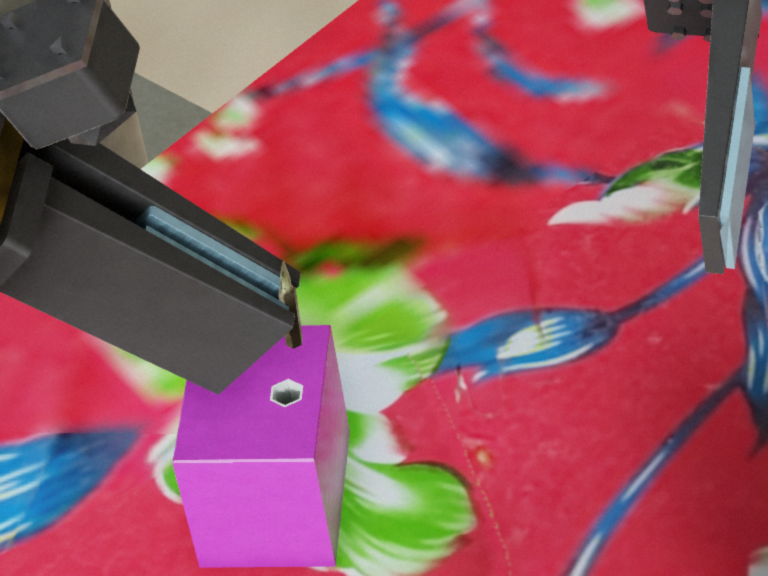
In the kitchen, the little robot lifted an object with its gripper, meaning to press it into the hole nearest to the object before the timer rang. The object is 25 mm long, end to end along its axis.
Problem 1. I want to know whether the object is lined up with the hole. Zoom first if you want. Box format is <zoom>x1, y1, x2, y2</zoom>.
<zoom>200, 240, 420, 460</zoom>
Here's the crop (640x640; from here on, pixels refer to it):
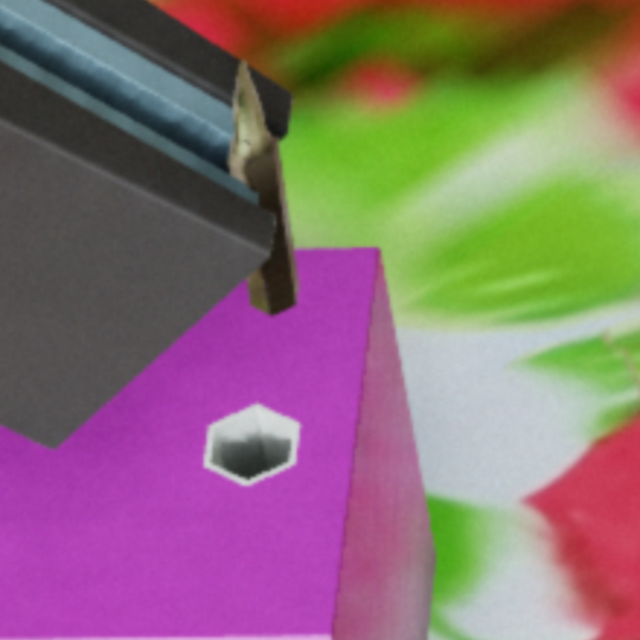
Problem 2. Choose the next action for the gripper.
Move the object 4.1 mm left. Then push it straight in.
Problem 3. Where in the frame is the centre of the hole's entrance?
[251, 444]
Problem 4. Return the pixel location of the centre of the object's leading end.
[275, 297]
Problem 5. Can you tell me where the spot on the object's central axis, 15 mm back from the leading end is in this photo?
[255, 163]
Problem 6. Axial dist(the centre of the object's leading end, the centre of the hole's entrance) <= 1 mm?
no
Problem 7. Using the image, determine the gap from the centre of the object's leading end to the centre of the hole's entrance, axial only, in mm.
17.3
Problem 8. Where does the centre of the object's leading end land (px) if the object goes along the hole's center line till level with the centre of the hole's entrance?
[304, 442]
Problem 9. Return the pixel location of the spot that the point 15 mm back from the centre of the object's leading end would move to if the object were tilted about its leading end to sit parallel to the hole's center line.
[249, 165]
